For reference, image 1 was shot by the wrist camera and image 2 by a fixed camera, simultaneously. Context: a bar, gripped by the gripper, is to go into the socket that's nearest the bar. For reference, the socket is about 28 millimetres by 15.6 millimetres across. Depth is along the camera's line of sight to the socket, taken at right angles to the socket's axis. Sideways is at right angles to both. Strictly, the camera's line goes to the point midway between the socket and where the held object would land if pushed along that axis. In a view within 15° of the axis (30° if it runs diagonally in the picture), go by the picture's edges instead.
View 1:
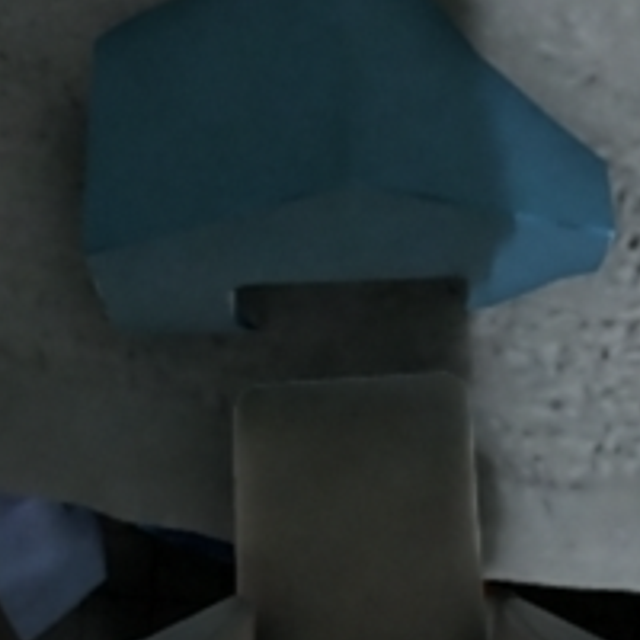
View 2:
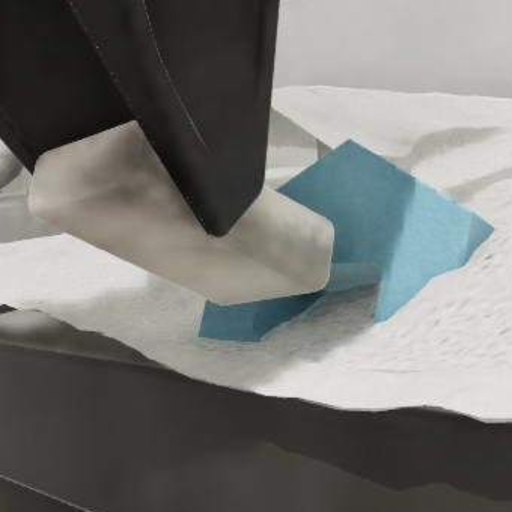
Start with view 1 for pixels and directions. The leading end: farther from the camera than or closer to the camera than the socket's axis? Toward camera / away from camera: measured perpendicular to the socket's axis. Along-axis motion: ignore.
closer

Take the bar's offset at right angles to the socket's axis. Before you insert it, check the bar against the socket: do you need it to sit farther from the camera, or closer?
Farther

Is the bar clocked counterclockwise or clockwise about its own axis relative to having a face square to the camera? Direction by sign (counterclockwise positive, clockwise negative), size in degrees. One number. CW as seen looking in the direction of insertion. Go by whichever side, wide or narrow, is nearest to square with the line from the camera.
6

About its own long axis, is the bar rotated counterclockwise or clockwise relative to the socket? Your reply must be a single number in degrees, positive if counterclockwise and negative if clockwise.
7

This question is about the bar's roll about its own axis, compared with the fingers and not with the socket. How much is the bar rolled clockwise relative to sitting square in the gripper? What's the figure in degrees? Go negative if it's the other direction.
-7

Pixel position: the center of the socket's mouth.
(349, 305)

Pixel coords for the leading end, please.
(354, 389)

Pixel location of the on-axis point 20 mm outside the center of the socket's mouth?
(356, 468)

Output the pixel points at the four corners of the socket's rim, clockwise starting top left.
(225, 284), (473, 274), (464, 322), (234, 331)

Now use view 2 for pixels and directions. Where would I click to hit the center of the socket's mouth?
(313, 303)

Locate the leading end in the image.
(280, 266)

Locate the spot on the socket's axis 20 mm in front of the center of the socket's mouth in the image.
(246, 270)

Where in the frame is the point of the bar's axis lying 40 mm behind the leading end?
(118, 184)

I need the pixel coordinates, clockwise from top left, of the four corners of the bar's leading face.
(232, 244), (340, 223), (333, 292), (224, 307)

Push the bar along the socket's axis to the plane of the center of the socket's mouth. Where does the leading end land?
(317, 286)

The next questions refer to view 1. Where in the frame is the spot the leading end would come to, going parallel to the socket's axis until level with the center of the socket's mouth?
(349, 294)

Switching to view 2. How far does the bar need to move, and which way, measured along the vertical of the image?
3.1 mm toward the bottom

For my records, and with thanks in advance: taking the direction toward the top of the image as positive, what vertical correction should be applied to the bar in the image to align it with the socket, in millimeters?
-3.1 mm

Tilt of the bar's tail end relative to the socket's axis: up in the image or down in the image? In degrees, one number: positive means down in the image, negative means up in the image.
0
